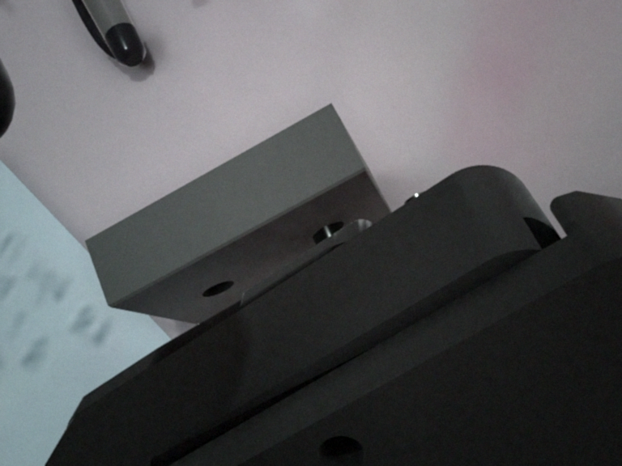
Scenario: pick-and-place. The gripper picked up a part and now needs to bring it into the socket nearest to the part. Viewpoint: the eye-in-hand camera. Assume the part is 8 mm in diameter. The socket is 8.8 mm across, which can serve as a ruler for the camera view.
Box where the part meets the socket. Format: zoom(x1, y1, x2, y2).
zoom(260, 180, 360, 280)
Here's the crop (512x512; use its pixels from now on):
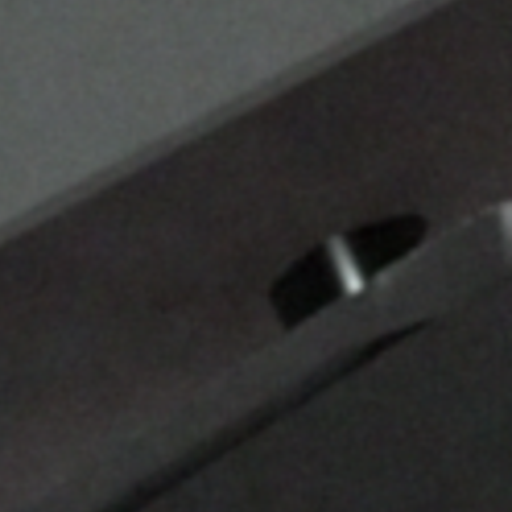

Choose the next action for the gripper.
Tilt the part's back end 6° away from the viewer, pivoting on its leading end. Shift the part 1.5 mm away from the viewer. Then guide it straight in.

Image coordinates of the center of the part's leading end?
(342, 263)

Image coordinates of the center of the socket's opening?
(348, 260)

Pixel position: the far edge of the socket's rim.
(359, 284)

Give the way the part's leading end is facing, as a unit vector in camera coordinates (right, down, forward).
[-0.40, -0.82, 0.41]

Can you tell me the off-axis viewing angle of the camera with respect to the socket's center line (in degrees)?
73°

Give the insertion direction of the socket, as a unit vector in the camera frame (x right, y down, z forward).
[-0.41, -0.86, 0.31]

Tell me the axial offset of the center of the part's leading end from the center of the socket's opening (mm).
0.5 mm

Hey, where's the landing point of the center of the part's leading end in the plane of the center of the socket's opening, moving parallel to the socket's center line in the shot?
(338, 255)
